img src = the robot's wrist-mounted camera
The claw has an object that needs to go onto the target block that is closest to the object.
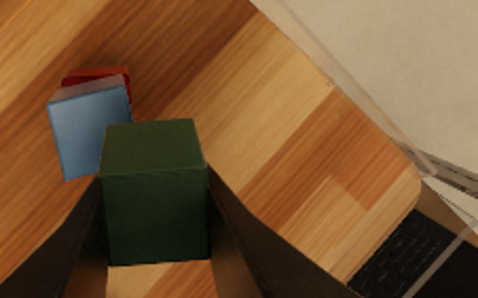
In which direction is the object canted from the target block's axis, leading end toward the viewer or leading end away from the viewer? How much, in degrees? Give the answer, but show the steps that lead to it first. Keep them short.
Leading end at (152, 158)
20 mm back along its center line: (155, 198)
If it were straight, that would be at (160, 183)
The difference has a component of 14.3 px away from the viewer
At about 3.44 px/mm, that's 14.3 / 3.44 = 4.2 mm
Its rear end leans asin(4.2 / 20) = 12° that way, so its leading end points toward the viewer
Answer: 12 degrees toward
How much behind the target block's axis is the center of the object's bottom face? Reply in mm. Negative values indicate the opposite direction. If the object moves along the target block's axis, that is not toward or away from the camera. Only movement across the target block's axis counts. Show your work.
Leading end at (152, 158), target block at (94, 133)
Gap along the axis ≈ 11.4 mm
Pushed straight on, it lands at (149, 147)
Its miss has a component of 21.4 px away from the viewer
Scale that way ≈ 2.73 px/mm
Offset = 21.4 / 2.73 = 7.8 mm
Answer: 7.8
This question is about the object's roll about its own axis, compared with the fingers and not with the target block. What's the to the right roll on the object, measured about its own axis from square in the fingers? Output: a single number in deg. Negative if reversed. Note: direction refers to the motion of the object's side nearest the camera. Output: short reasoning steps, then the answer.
Across its leading end, its midline runs from (109, 162) to (195, 155)
Square in the fingers, that would run from (109, 161) to (195, 156)
So it's rolled about 1° to the left
Answer: -1
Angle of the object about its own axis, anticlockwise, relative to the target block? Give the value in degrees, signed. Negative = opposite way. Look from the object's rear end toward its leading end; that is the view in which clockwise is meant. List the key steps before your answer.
Across its leading end, its midline runs from (109, 162) to (195, 155)
Matched to the target block, that would run from (110, 167) to (195, 150)
So it's rolled about 8° clockwise
Answer: -8
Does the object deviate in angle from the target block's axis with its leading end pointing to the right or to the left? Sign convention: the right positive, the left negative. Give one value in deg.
5
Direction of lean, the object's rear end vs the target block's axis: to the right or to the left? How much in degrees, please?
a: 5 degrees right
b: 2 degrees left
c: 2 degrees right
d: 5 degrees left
d
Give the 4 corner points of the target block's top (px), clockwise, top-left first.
(44, 103), (124, 84), (142, 162), (63, 182)
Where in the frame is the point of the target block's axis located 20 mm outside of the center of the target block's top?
(91, 151)
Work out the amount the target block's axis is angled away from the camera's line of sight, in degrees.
16
